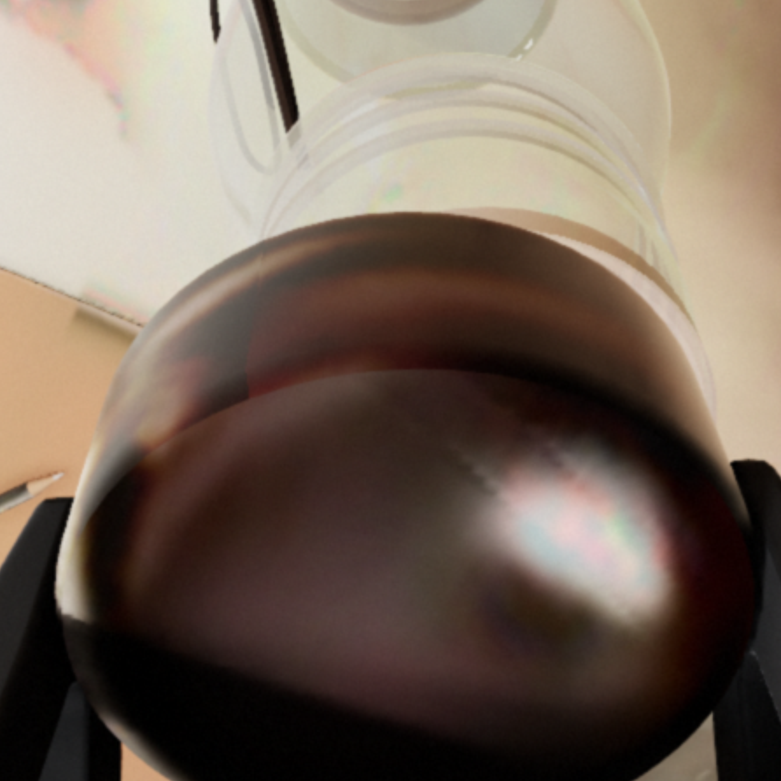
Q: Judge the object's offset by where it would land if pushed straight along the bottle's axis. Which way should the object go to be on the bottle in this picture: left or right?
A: right

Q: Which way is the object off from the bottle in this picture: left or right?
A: left

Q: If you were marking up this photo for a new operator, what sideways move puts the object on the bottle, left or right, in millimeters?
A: Right, 7 mm

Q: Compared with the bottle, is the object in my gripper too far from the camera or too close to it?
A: It's too close to the camera.

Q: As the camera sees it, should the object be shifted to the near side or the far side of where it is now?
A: the far side

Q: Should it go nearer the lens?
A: No
